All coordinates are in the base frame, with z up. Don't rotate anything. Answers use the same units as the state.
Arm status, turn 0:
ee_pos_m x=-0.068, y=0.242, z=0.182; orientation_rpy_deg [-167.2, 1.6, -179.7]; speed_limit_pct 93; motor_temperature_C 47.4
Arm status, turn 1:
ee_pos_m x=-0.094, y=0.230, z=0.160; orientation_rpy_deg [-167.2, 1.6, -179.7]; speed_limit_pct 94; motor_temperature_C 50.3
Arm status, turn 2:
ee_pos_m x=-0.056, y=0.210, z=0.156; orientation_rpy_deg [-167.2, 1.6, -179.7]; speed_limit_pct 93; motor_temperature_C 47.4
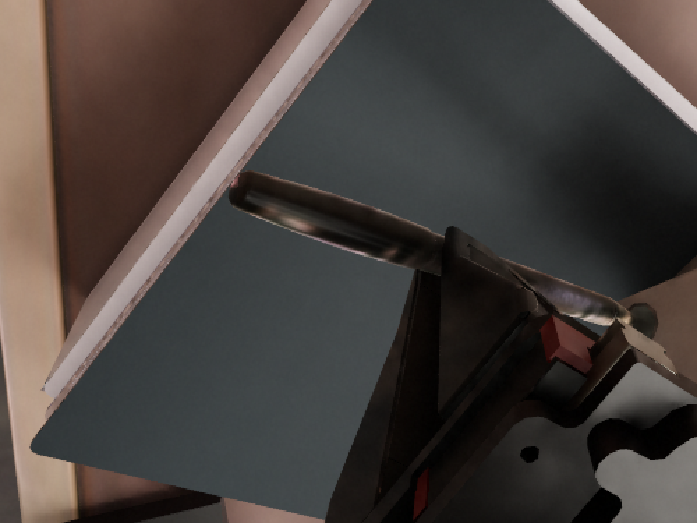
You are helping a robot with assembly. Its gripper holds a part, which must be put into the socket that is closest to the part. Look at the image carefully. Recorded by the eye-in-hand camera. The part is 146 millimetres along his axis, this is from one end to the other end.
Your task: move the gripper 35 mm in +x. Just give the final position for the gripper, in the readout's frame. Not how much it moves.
x=-0.021, y=0.210, z=0.156

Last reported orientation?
[-167.2, 1.6, -179.7]

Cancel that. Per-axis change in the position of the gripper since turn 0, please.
x=0.012, y=-0.032, z=-0.026
